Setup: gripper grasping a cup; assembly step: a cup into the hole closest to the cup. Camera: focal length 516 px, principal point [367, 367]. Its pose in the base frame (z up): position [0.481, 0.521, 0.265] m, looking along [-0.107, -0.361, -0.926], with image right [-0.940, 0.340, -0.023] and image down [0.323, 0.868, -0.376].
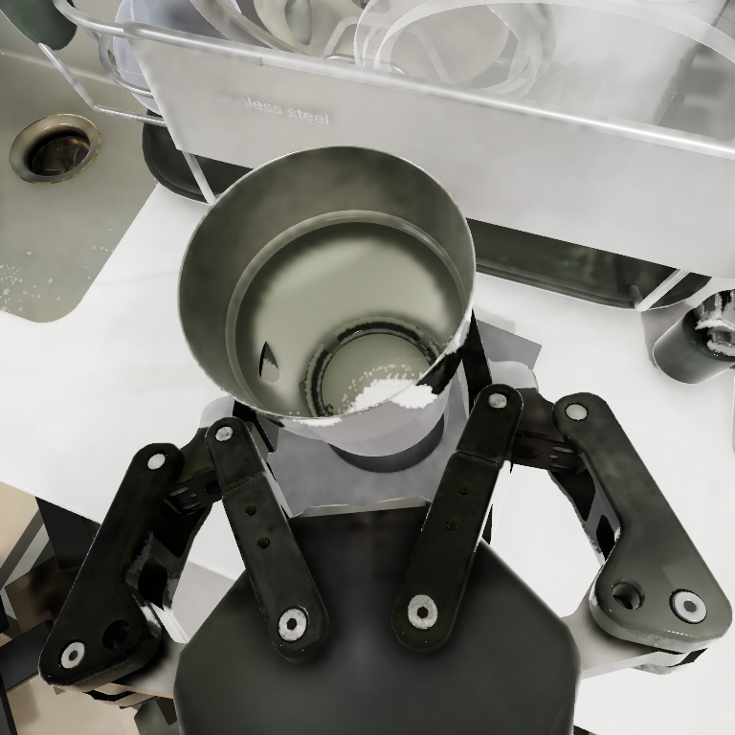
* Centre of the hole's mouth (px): [383, 407]
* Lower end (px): [377, 386]
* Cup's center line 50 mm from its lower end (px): [355, 343]
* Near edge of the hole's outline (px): [383, 473]
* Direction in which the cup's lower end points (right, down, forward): [0.15, 0.30, 0.94]
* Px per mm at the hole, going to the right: 2.2
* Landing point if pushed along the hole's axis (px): [377, 409]
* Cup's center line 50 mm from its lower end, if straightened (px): [376, 332]

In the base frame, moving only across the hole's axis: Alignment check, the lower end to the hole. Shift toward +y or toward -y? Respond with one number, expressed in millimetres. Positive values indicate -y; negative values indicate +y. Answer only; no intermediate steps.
-0.1

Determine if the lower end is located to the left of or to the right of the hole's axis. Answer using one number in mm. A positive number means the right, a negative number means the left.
-2.5

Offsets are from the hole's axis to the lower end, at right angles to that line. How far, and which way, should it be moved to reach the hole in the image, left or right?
2.5 mm right

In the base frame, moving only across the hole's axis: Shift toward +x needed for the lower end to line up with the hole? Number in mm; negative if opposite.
-2.6

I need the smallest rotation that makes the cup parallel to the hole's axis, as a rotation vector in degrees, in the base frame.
[1, -8, 0]

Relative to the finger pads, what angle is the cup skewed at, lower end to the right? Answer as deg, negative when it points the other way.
0

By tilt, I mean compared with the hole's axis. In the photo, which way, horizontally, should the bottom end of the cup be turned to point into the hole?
Left

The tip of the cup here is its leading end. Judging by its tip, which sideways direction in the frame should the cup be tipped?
Left

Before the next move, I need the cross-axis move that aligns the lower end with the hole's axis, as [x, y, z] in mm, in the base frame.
[-2.6, 0.1, 0.0]

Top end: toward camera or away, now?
toward

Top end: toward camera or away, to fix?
away

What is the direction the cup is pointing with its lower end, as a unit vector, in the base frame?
[-0.14, -0.02, -0.99]
